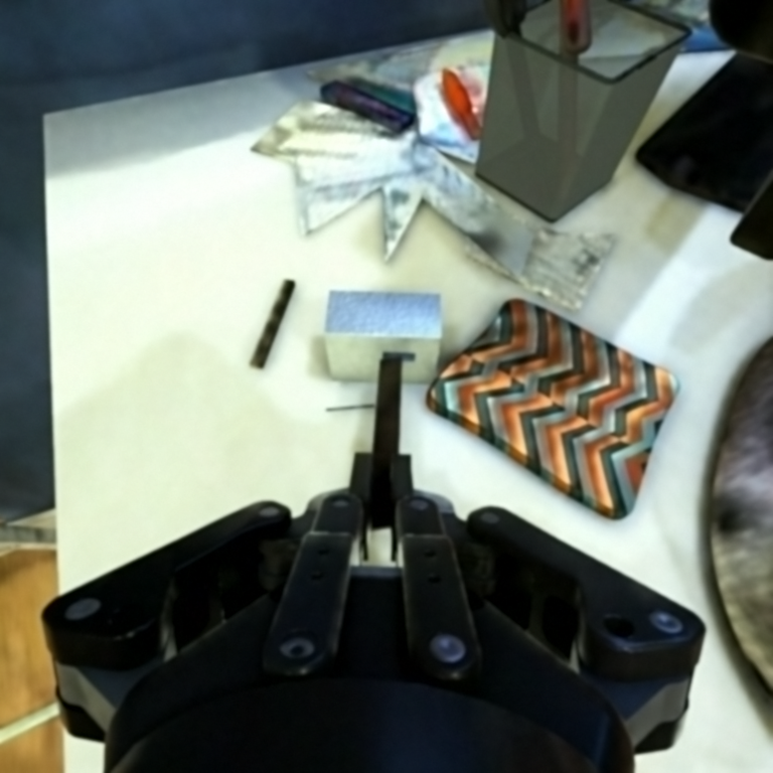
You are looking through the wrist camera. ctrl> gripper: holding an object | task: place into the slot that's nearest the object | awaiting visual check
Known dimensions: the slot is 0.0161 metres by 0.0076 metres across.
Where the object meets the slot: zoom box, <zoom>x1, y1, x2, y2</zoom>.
<zoom>320, 310, 460, 450</zoom>
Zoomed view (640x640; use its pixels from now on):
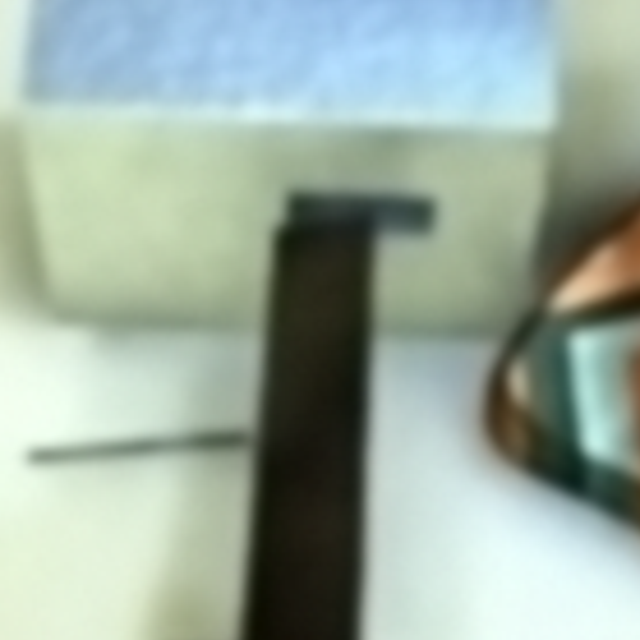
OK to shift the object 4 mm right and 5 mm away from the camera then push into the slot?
No. Swing the object's rear end 11° away from the camera, pivoting on its leading end. Twist it 11° clockwise, as seen from its rear end. Then make that move, and guide it straight in.
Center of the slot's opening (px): (360, 214)
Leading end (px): (324, 225)
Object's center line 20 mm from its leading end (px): (318, 372)
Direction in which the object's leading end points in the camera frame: [0.04, -0.75, 0.66]
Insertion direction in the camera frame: [0.04, -0.86, 0.51]
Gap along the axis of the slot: 5 mm
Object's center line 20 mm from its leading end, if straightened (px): (317, 394)
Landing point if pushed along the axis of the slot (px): (326, 186)
